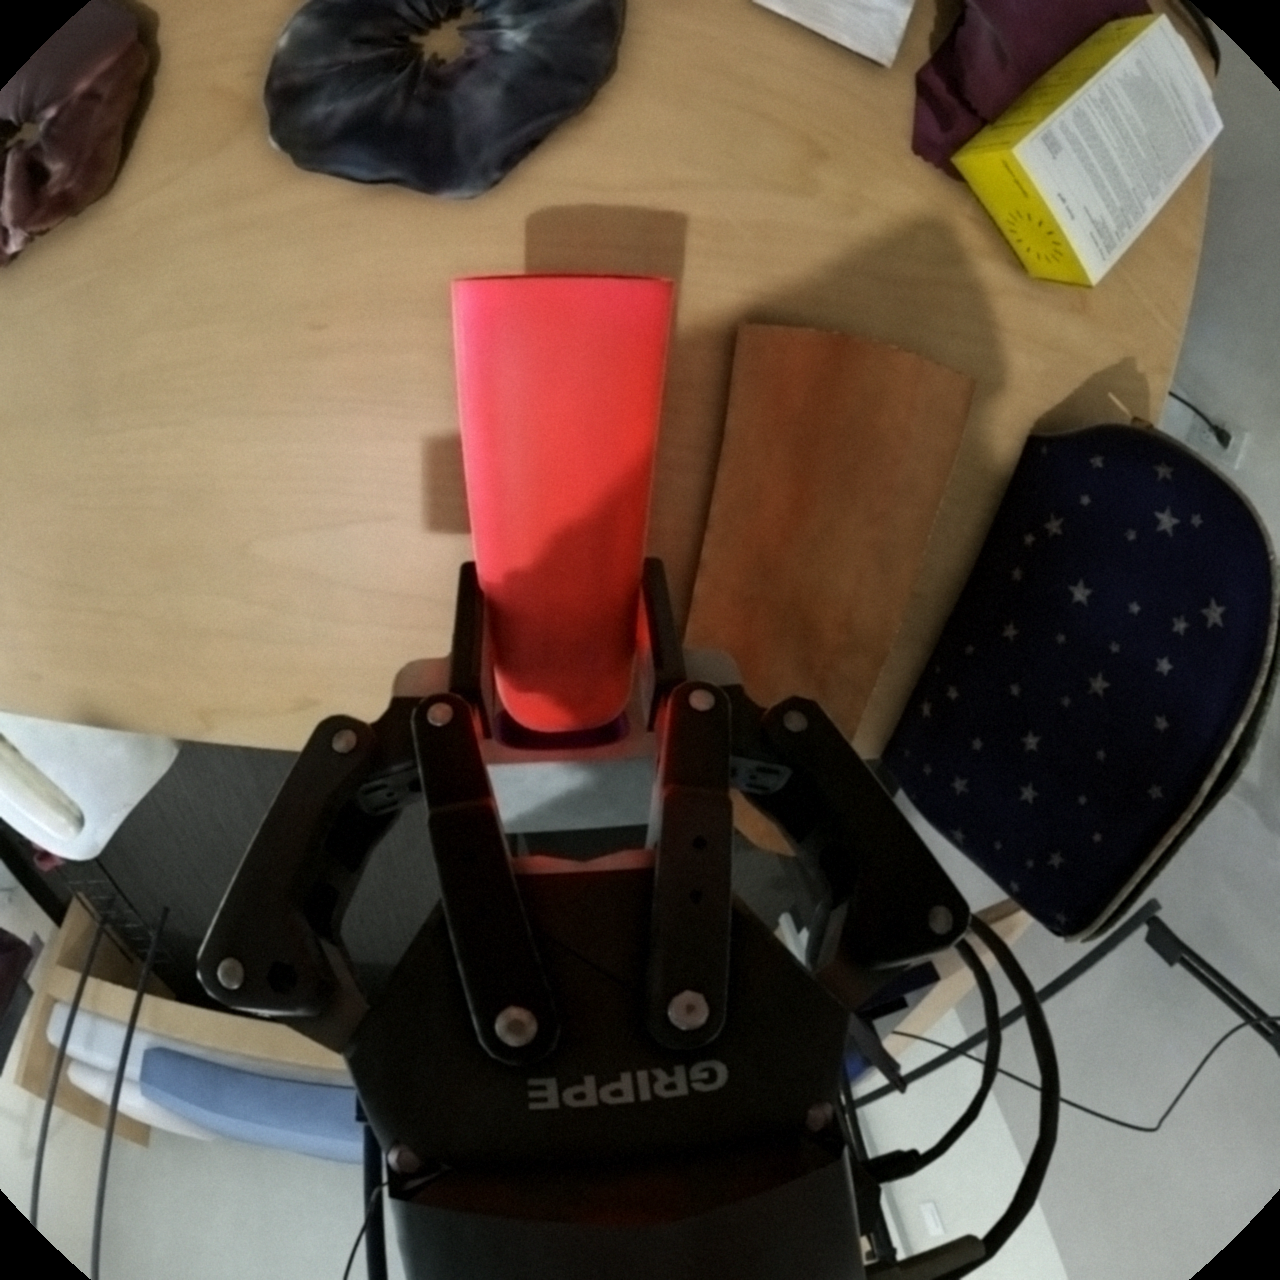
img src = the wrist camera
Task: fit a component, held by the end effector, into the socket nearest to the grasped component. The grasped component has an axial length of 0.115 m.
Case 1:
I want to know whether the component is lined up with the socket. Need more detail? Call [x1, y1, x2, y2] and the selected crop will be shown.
[240, 240, 810, 810]
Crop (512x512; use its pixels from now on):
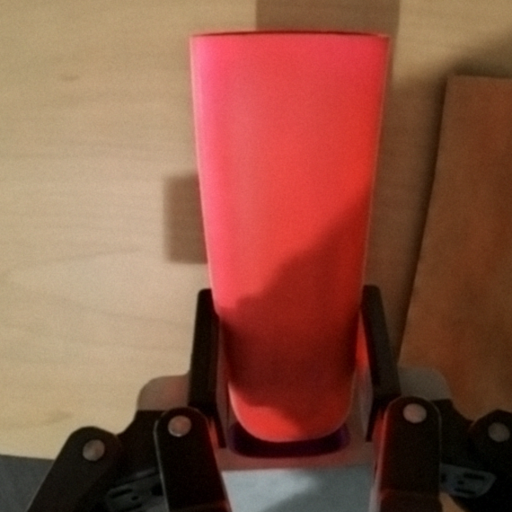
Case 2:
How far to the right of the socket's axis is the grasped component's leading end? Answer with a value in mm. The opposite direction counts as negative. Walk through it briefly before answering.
Leading end at (294, 429), socket at (288, 435)
Gap along the axis ≈ 2.4 mm
Pushed straight in, it lands at (294, 435)
Its miss has a component of 6.1 px right
Scale that way ≈ 3.11 px/mm
Offset = 6.1 / 3.11 = 2.0 mm
Final answer: 2.0
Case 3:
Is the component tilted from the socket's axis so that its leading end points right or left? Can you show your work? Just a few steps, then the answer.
Leading end at (294, 429)
50 mm back along its center line: (291, 293)
If it were straight, that would be at (296, 286)
The difference has a component of 5.7 px left
At about 3.81 px/mm, that's 5.7 / 3.81 = 1.5 mm
Its back end leans asin(1.5 / 50) = 2° that way, so its leading end points right
Final answer: Right
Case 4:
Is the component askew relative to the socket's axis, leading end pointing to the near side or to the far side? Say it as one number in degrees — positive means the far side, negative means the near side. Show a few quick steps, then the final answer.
If it were straight, the component would be seen about 49° from end-on
It's seen about 44° from end-on
Its back end leans 49 - 44 = 5° to the near side, so its leading end points to the far side
Final answer: 5
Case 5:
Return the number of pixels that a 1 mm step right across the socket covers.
3.1
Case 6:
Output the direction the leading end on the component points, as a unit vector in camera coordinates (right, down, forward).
[-0.06, 0.79, 0.61]
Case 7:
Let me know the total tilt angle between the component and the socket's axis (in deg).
5°
